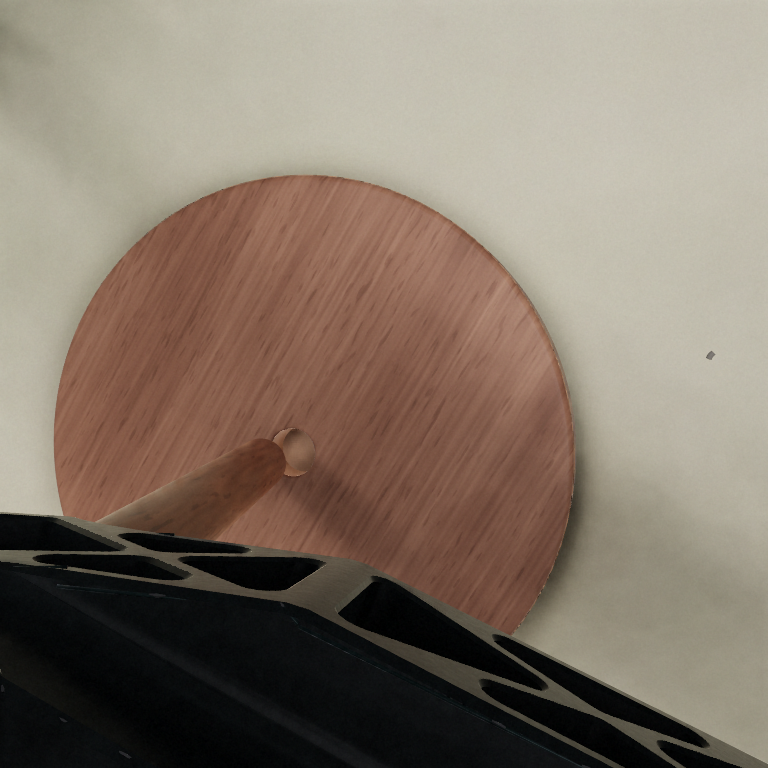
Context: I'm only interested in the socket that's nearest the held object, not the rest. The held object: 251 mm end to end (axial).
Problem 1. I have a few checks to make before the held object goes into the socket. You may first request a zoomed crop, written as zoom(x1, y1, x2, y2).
zoom(140, 330, 390, 580)
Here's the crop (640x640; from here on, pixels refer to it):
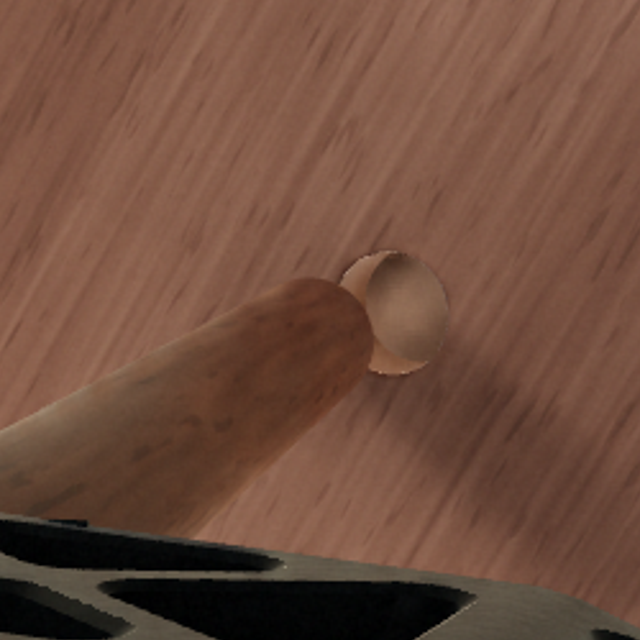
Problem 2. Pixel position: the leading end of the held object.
(311, 340)
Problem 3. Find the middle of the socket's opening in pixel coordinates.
(387, 314)
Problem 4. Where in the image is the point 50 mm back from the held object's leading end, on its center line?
(187, 430)
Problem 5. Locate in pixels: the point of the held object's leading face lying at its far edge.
(250, 361)
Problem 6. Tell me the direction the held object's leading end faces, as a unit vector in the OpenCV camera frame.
[0.03, -0.03, 1.00]
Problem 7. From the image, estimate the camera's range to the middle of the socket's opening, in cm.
22.4 cm
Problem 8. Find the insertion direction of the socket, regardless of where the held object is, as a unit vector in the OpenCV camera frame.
[0.25, -0.04, 0.97]
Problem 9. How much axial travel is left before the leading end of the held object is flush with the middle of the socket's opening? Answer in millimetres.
20 mm
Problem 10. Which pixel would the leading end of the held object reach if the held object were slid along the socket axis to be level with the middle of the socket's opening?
(387, 315)
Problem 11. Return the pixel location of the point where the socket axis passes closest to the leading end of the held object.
(310, 339)
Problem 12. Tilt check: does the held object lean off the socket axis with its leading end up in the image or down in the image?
up
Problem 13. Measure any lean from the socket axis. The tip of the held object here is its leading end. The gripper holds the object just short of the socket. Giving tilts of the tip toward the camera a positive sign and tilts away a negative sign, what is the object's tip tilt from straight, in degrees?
-12.2°
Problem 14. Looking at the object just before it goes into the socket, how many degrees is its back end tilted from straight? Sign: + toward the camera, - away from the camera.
+12.2°
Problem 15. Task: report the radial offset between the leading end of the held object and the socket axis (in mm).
0 mm
